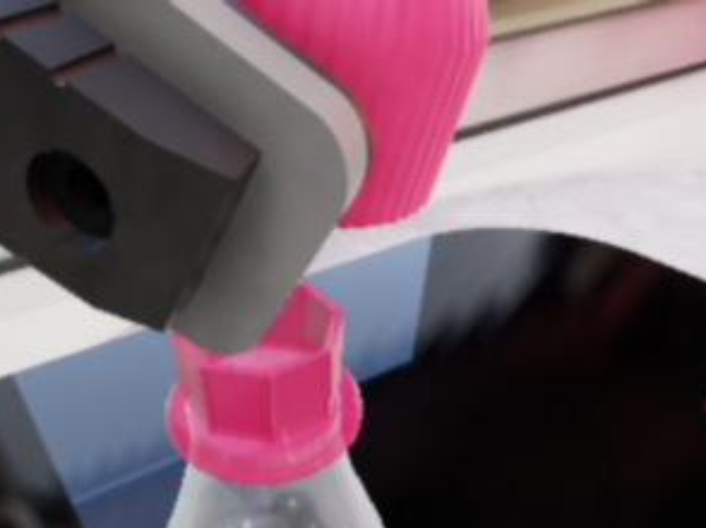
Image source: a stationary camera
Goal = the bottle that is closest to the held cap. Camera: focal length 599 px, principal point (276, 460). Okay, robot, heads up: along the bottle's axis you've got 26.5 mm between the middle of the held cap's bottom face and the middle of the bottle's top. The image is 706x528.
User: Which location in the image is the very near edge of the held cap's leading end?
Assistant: (292, 225)
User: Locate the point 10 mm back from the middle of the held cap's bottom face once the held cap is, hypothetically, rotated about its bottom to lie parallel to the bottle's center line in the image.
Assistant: (282, 28)
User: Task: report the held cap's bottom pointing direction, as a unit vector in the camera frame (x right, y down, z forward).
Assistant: [-0.17, 0.65, 0.74]
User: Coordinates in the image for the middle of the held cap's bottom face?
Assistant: (285, 149)
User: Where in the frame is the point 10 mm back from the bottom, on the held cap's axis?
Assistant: (305, 30)
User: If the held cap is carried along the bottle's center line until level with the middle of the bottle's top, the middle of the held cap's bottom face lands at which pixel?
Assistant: (290, 360)
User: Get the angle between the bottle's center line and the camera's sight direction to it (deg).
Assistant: 55 deg
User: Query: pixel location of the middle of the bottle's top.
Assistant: (257, 321)
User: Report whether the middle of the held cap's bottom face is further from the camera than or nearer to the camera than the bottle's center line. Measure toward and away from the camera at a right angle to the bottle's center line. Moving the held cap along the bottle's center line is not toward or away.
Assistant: Nearer
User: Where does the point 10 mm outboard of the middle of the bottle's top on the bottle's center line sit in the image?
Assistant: (253, 256)
